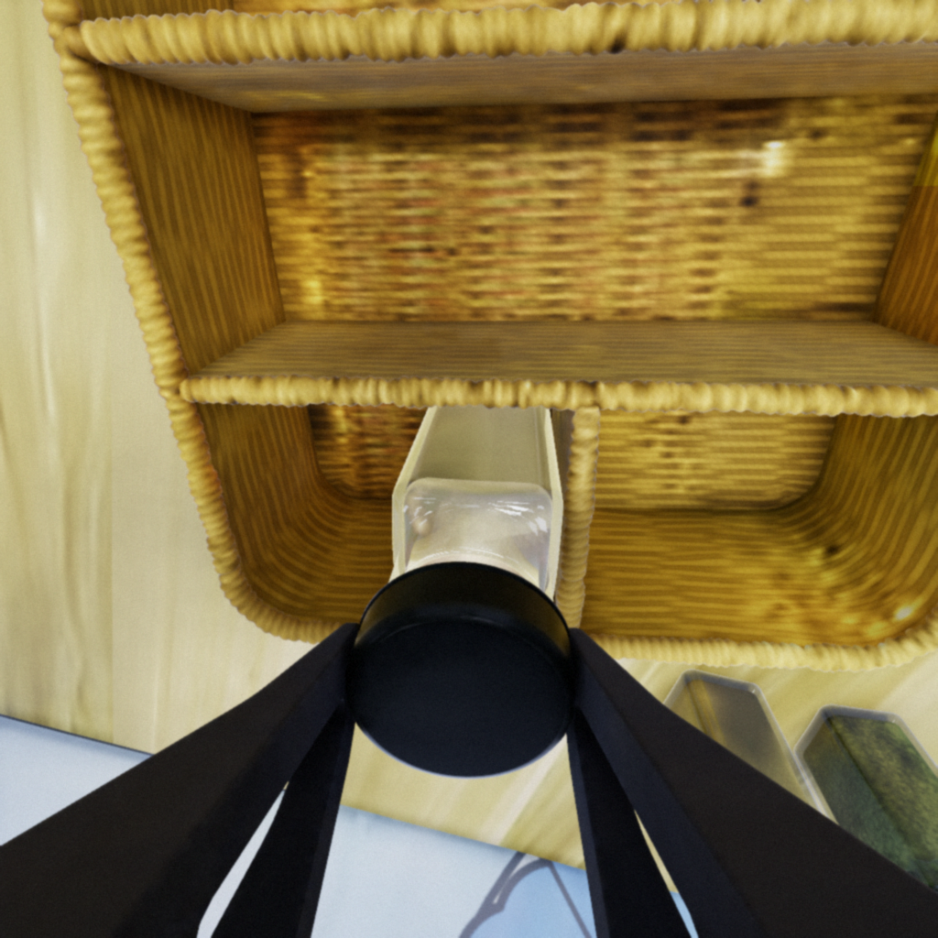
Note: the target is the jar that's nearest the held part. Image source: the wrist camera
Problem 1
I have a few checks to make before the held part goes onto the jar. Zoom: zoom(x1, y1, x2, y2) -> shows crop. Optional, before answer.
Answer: zoom(280, 410, 630, 760)
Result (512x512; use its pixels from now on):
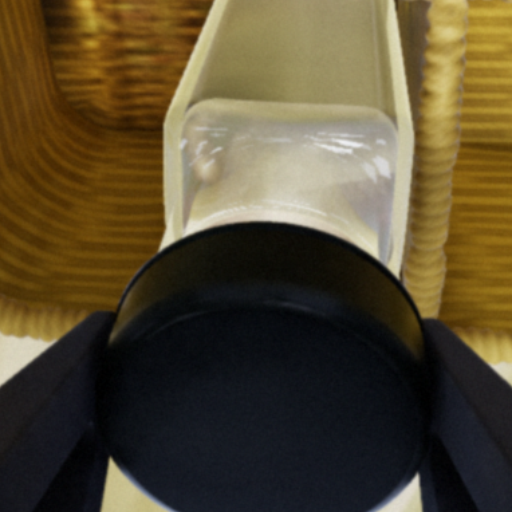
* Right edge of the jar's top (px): (401, 315)
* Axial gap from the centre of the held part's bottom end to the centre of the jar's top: 9.6 mm
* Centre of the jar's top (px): (275, 301)
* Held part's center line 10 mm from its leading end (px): (262, 407)
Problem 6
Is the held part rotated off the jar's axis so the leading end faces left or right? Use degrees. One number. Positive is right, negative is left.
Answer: 0
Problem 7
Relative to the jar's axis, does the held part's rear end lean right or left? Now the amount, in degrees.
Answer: 0 deg
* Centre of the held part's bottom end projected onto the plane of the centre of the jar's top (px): (274, 302)
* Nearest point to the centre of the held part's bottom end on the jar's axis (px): (270, 349)
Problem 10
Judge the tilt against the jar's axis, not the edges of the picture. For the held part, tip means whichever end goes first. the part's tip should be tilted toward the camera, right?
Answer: yes
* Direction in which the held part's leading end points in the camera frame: [0.07, -0.41, 0.91]
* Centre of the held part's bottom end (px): (268, 350)
